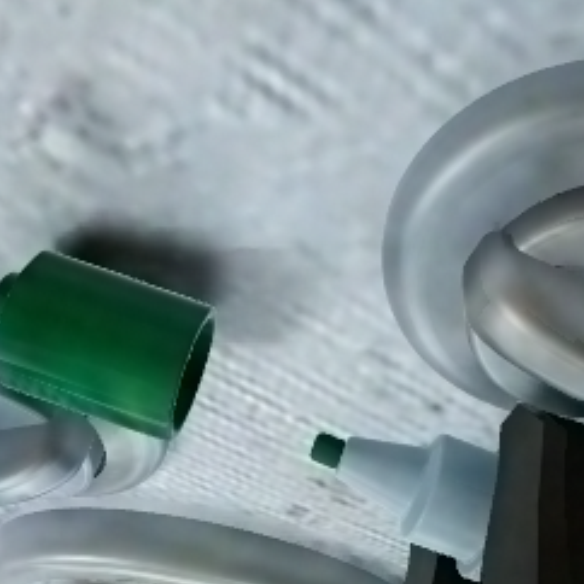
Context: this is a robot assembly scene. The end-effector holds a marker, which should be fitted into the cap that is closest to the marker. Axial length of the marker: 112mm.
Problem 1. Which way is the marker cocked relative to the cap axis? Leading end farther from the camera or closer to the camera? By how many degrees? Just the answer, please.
2.0° farther
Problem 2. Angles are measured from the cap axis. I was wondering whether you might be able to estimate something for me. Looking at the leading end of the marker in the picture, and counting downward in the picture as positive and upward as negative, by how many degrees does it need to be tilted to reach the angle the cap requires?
+3.2°
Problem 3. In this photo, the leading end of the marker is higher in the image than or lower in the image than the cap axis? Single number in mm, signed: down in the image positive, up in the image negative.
3.4
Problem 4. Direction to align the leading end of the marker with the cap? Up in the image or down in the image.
Up
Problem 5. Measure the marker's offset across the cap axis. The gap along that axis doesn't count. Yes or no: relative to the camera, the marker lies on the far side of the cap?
No
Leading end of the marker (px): (313, 444)
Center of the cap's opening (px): (193, 374)
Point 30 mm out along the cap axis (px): (425, 450)
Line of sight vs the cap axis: 81.1°
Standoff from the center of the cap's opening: 16.4 mm
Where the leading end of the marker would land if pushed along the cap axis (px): (180, 401)
